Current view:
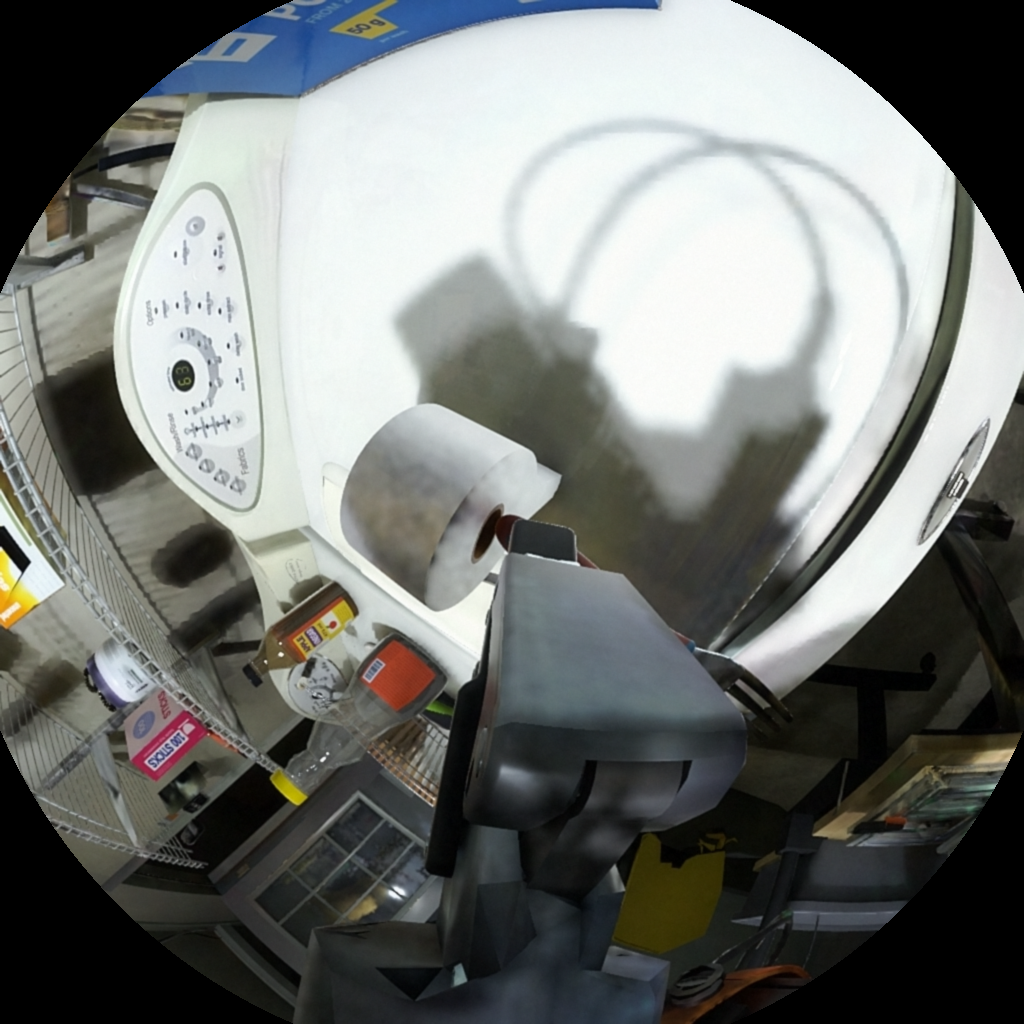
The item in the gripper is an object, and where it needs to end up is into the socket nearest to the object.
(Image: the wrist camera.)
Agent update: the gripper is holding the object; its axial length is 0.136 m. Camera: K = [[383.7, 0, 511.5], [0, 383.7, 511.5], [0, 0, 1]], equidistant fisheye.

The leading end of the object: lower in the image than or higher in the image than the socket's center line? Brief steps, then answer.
Leading end at (497, 521), socket at (487, 534)
Gap along the axis ≈ 1.7 mm
Pushed straight in, it lands at (494, 519)
Its miss has a component of 16.1 px up in the image
Scale that way ≈ 2.52 px/mm
Offset = 16.1 / 2.52 = 6.4 mm
So: higher

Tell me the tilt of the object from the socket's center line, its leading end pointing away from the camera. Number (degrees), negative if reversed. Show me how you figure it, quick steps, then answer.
If it were straight, the object would be seen about 72° from end-on
It's seen about 67° from end-on
Its back end leans 72 - 67 = 5° towards the camera, so its leading end points away from the camera
So: 5

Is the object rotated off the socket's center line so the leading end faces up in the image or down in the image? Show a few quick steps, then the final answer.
Leading end at (497, 521)
50 mm back along its center line: (602, 599)
If it were straight, that would be at (609, 588)
The difference has a component of 12.9 px down in the image
At about 2.77 px/mm, that's 12.9 / 2.77 = 4.7 mm
Its back end leans asin(4.7 / 50) = 5° that way, so its leading end points up in the image
So: up

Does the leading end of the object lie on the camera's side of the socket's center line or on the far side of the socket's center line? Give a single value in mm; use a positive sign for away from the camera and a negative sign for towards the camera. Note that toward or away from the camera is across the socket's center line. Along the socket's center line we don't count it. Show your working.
Leading end at (497, 521), socket at (487, 534)
Gap along the axis ≈ 1.7 mm
Pushed straight in, it lands at (494, 519)
Its miss has a component of 2.3 px towards the camera
Scale that way ≈ 0.8 px/mm
Offset = 2.3 / 0.8 = 2.9 mm
So: -2.9
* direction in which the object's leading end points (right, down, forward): [-0.75, -0.54, 0.37]
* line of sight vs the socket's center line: 72°
